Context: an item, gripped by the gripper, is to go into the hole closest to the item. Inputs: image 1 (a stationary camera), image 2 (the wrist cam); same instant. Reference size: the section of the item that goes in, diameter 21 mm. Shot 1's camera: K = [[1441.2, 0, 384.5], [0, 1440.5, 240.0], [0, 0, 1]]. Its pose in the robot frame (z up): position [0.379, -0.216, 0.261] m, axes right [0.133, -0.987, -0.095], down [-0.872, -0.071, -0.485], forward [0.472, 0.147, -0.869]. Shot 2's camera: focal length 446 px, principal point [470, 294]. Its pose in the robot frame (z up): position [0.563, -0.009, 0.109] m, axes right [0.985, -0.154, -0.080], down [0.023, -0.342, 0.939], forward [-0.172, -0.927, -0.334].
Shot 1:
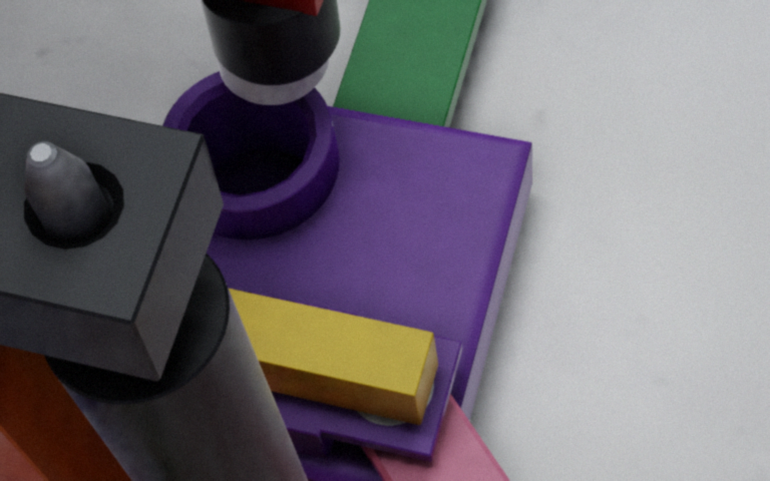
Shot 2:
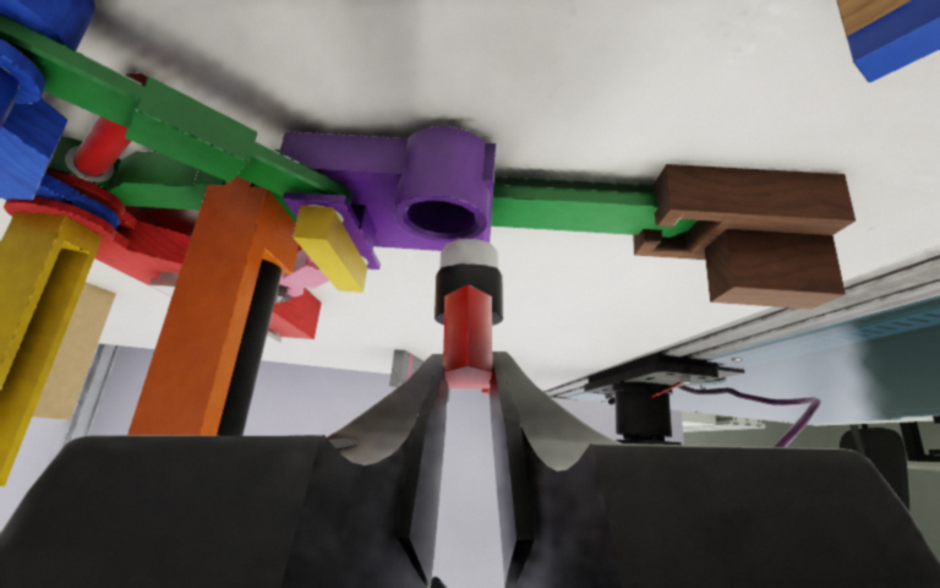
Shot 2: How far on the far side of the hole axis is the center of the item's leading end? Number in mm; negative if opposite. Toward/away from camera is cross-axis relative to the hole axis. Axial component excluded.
3.0
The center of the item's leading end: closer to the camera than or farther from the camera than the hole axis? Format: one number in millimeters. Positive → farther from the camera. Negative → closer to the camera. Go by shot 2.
3.0
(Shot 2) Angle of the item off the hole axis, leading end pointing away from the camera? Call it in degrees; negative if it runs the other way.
0
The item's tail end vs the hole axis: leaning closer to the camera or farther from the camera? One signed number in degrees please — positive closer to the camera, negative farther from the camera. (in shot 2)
0
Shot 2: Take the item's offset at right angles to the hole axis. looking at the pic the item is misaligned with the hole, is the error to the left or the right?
to the right
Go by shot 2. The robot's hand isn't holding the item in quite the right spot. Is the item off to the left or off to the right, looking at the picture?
It's off to the right.
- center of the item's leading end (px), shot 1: [275, 67]
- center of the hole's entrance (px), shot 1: [245, 135]
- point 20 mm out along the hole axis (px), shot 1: [225, 75]
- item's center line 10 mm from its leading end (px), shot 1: [268, 32]
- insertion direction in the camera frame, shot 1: [0.09, 0.49, 0.87]
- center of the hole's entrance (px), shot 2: [440, 221]
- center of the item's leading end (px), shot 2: [469, 249]
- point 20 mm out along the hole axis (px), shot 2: [434, 272]
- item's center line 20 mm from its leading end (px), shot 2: [468, 302]
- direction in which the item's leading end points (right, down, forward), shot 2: [0.01, -0.95, 0.33]
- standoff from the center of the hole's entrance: 8.7 mm
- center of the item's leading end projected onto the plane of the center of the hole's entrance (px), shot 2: [471, 228]
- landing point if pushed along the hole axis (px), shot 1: [282, 93]
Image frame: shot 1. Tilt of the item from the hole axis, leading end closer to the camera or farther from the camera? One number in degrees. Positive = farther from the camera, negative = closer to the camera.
-3
